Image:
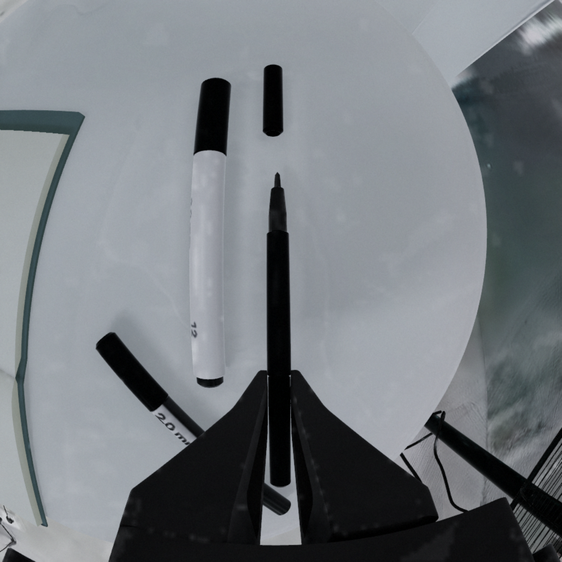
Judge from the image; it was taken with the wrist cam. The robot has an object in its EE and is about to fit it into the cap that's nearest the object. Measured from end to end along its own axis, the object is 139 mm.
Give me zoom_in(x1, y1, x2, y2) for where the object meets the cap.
zoom_in(200, 110, 330, 240)
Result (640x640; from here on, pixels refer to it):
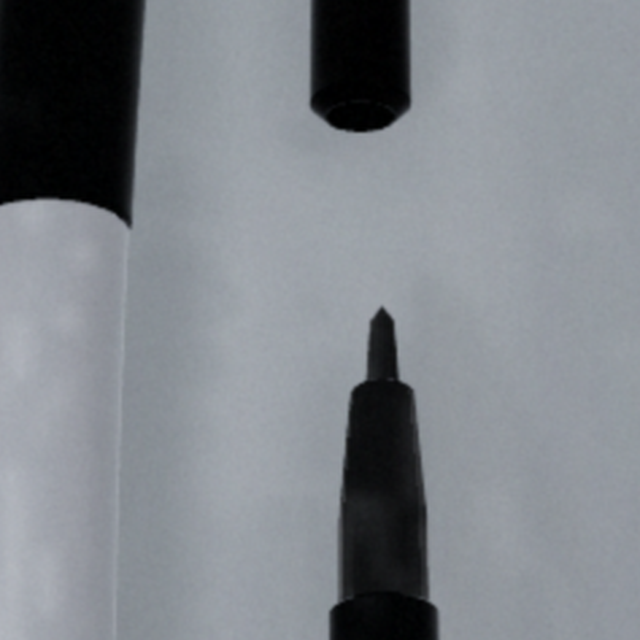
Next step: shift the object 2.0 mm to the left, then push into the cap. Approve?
No. Tilt the object's rear end 14 deg further from the camera, pivoting on its leading end. Then make that move, and push it straight in.
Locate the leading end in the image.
x=382, y=305
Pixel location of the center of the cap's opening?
x=360, y=116
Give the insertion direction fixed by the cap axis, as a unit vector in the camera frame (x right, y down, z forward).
[-0.01, -1.00, -0.04]
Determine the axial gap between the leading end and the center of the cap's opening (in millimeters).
20.8
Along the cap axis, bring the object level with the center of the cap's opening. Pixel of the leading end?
x=380, y=114
